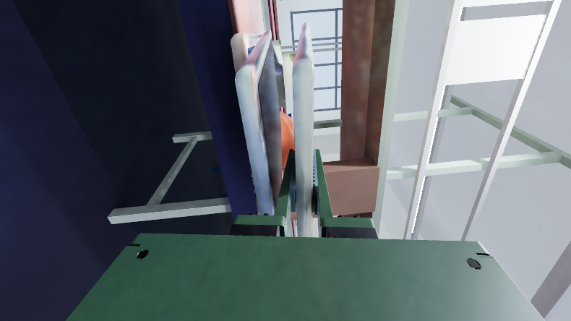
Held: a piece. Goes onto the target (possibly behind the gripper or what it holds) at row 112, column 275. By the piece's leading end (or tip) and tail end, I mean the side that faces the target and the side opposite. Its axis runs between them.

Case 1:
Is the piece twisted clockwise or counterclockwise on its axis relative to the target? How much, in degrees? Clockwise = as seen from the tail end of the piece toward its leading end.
counterclockwise, 1 degree
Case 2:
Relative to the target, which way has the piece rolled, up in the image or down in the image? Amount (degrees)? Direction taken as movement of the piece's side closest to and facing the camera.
down, 1 degree
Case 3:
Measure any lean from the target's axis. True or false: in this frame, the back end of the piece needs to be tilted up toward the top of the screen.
True
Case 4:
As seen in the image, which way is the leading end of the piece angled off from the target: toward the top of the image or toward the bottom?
top
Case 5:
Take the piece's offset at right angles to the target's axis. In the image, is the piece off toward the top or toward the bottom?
Top
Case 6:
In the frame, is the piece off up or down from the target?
up
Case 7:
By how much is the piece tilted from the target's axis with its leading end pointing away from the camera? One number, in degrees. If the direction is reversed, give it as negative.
5
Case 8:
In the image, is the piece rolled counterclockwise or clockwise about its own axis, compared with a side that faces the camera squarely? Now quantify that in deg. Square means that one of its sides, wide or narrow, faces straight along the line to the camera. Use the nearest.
counterclockwise, 24 degrees
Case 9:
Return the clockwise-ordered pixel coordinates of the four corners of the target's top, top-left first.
(271, 28), (281, 123), (284, 276), (253, 71)
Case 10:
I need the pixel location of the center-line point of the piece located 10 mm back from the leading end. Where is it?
(309, 108)
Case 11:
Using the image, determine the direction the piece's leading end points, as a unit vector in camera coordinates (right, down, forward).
[-1.00, 0.00, 0.05]
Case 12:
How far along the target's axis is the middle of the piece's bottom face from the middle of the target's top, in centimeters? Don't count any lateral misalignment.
3.31 cm
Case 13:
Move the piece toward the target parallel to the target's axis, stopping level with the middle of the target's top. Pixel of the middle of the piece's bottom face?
(274, 111)
